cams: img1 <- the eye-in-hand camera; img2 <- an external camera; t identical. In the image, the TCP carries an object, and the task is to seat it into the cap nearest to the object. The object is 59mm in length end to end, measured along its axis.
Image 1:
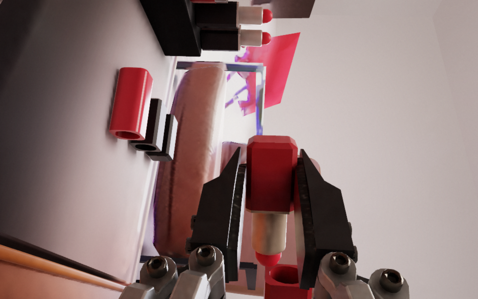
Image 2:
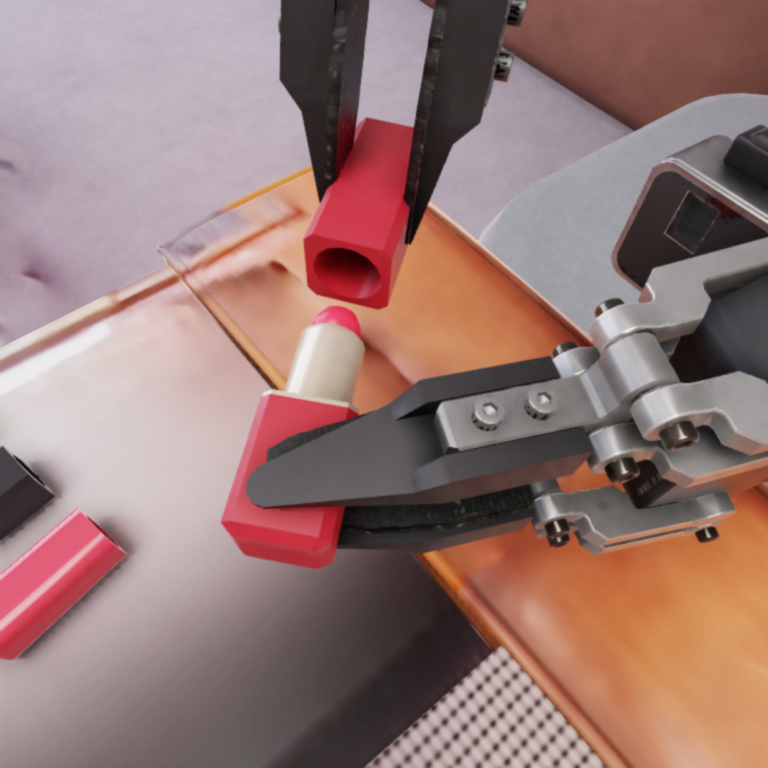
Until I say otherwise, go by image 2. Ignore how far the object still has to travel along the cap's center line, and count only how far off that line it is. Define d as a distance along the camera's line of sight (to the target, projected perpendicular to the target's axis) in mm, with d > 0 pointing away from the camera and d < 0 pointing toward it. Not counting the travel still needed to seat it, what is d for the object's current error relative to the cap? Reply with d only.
9

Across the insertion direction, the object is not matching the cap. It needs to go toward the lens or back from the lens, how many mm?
Toward the lens, 9 mm.

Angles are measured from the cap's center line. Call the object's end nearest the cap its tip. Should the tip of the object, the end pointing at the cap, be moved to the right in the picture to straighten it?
Yes

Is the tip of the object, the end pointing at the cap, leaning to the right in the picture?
No
